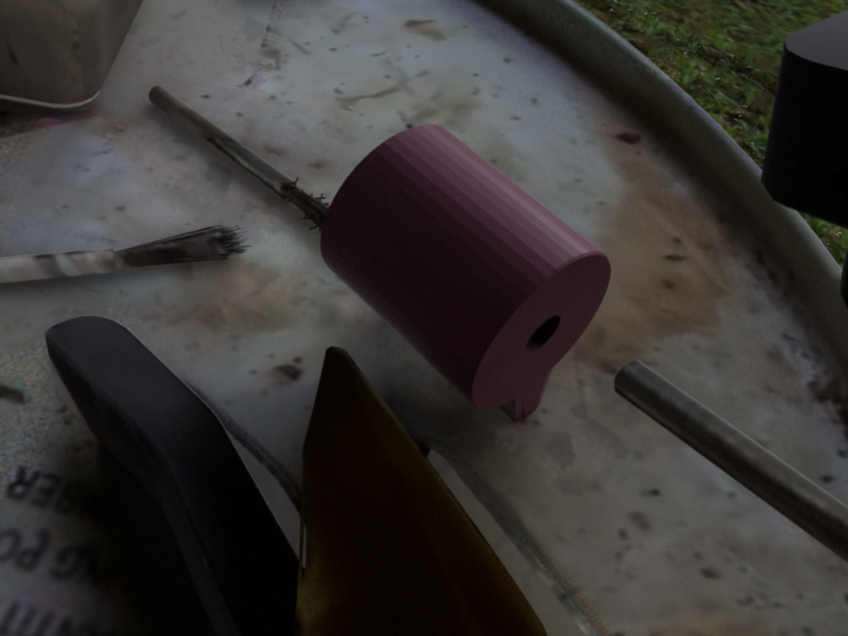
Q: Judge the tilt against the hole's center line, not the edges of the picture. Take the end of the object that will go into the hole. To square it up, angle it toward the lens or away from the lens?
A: Toward the lens

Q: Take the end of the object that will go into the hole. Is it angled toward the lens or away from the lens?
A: Away from the lens

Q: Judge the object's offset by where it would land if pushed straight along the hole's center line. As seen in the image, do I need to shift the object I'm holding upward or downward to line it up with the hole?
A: downward

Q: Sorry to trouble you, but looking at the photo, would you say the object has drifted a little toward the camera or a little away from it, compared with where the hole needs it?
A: toward

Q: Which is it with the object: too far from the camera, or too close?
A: Too close to the camera, 6.3 mm.

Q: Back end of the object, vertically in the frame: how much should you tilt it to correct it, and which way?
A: 3°, down

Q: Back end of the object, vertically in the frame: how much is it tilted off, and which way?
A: 3°, up

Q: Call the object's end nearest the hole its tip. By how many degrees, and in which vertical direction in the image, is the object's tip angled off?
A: 3° down
